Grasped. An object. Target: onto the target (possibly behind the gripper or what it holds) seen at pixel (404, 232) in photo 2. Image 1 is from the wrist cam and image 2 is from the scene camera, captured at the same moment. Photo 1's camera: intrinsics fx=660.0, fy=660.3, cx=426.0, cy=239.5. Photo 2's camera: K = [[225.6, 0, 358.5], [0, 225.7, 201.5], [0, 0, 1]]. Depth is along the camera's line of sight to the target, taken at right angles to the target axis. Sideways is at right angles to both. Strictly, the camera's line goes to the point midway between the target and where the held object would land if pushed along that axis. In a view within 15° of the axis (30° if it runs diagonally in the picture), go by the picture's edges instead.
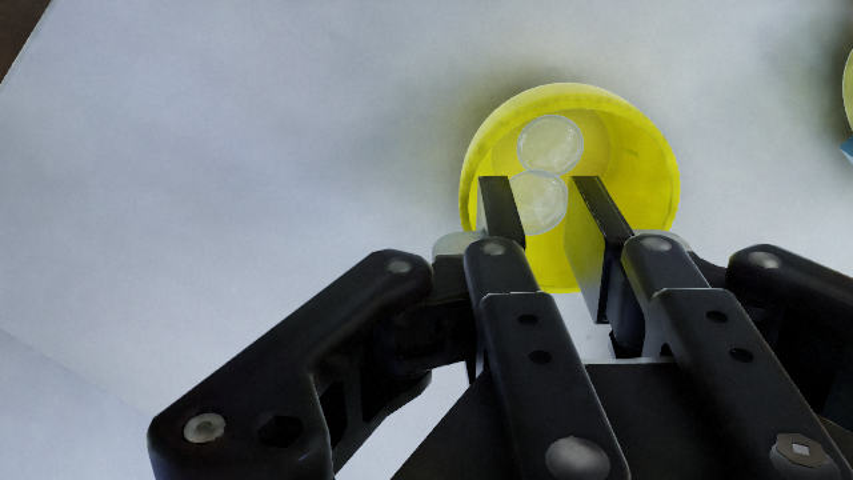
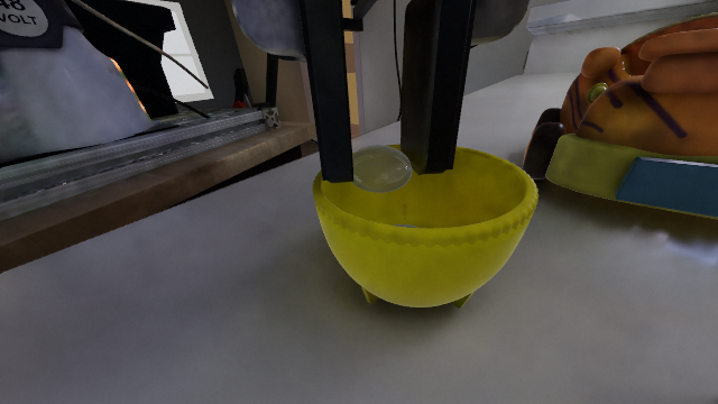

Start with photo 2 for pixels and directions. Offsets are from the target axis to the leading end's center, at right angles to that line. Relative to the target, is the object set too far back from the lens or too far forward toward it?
Too far forward toward the lens, 4 mm.

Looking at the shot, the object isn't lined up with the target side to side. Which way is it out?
Left

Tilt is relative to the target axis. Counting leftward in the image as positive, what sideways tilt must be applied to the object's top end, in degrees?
4.2°

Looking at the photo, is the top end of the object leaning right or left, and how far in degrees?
Right, 4.2°

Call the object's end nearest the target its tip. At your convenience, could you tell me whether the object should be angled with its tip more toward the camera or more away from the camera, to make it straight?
Toward

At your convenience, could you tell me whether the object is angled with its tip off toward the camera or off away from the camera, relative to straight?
Away
